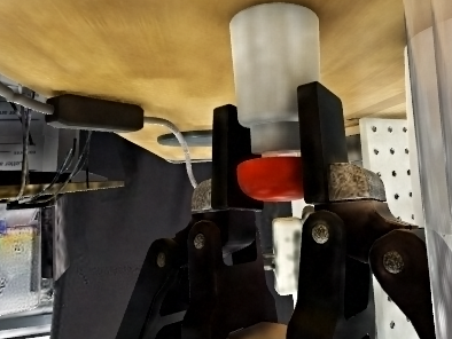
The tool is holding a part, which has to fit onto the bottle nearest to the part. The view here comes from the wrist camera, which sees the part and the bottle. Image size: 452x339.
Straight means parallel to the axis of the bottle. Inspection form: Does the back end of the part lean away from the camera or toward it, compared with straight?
The back end leans 10° toward the camera.
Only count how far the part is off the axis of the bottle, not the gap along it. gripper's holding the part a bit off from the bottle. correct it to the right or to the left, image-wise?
to the right
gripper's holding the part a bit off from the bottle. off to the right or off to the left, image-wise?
to the left
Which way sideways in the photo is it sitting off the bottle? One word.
left
